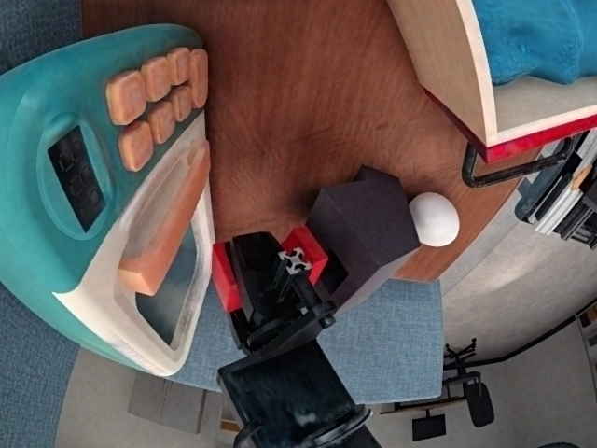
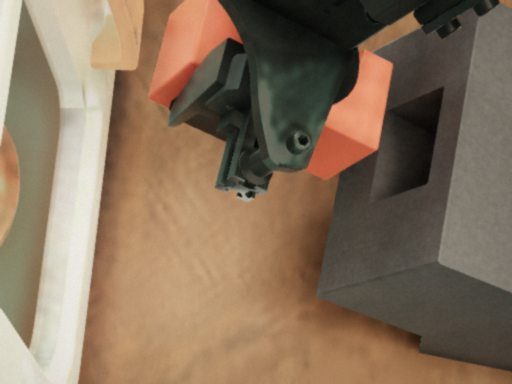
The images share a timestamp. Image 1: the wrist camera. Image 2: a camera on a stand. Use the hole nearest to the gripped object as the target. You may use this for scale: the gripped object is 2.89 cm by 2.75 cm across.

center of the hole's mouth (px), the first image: (327,268)
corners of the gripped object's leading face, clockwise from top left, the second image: (342,97), (394,63), (379,150), (326,181)
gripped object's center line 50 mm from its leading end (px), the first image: (235,275)
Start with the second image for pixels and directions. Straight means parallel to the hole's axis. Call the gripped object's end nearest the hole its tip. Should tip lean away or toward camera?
away
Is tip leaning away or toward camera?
toward
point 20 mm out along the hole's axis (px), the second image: (348,120)
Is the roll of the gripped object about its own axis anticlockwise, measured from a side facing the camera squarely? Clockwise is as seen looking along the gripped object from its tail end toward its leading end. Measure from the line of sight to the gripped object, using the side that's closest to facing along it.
yes
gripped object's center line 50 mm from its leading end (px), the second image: (210,51)
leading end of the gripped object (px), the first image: (310,256)
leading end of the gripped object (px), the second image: (359,123)
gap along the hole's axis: 11 mm
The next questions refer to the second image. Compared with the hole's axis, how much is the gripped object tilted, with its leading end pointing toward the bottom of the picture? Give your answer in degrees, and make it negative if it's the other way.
2
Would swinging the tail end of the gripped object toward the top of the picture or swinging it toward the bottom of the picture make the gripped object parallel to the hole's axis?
down
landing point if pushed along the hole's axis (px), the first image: (323,251)
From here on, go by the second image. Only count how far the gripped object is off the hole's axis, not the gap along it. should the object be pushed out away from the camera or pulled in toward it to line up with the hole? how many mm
pulled in toward the camera, 11 mm
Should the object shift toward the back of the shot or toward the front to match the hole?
Toward the front
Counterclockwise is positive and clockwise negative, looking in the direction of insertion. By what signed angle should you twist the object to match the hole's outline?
-6°
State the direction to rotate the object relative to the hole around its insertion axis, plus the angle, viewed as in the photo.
clockwise, 6°
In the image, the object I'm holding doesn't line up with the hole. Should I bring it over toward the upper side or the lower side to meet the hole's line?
lower
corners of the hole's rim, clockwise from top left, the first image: (324,238), (349,274), (330,295), (310,262)
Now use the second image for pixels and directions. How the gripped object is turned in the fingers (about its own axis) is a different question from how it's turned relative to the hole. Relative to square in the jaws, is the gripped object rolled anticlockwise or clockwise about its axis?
anticlockwise
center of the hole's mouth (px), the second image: (406,146)
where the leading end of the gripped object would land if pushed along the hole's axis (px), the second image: (389,135)
